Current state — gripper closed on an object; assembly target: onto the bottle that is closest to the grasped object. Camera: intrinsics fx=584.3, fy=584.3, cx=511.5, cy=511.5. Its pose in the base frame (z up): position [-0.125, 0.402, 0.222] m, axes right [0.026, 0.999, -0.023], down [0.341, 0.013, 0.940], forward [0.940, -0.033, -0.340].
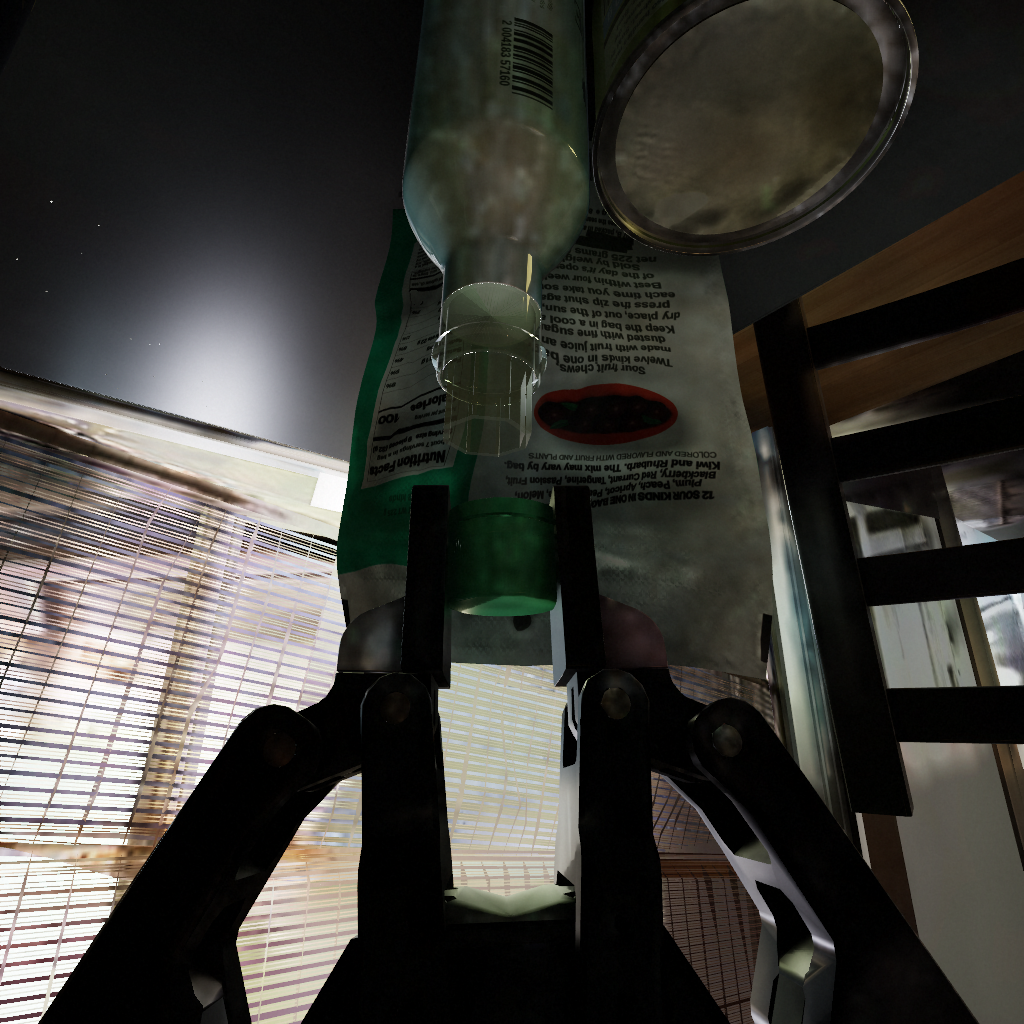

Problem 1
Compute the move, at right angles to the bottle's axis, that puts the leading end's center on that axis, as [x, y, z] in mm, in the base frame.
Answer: [-5.2, -4.0, 0.0]
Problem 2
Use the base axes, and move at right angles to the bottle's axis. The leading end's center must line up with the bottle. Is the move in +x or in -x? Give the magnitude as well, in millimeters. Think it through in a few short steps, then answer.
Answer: Move right ≈ -4.3 mm, along [0.07, 1.00, 0.00]
Move away from the camera ≈ -5.0 mm, along [1.00, -0.07, 0.00]
x: -4.3 × 0.07 + -5.0 × 1.0 = -5.3 mm
Answer: -x, 5.3 mm
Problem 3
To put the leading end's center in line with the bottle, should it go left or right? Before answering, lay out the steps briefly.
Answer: Leading end at (503, 517), bottle at (486, 437)
Gap along the axis ≈ 16.8 mm
Pushed straight on, it lands at (505, 448)
Its miss has a component of 19.3 px right
Scale that way ≈ 4.45 px/mm
Offset = 19.3 / 4.45 = 4.3 mm
Answer: left
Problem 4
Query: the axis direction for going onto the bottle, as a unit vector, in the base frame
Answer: [0.00, 0.00, -1.00]
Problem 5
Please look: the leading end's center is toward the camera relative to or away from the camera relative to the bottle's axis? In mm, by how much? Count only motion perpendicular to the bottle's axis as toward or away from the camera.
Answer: away, 5.0 mm
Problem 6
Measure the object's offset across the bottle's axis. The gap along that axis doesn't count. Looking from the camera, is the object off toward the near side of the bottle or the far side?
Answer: Far side
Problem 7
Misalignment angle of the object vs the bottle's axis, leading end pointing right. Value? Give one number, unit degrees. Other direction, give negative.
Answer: -2
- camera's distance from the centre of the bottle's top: 13.0 cm
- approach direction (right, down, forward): [0.02, -0.94, 0.34]
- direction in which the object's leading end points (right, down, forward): [0.00, -0.94, 0.35]
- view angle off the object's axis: 70°
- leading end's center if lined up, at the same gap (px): (483, 508)
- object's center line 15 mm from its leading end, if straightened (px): (501, 584)
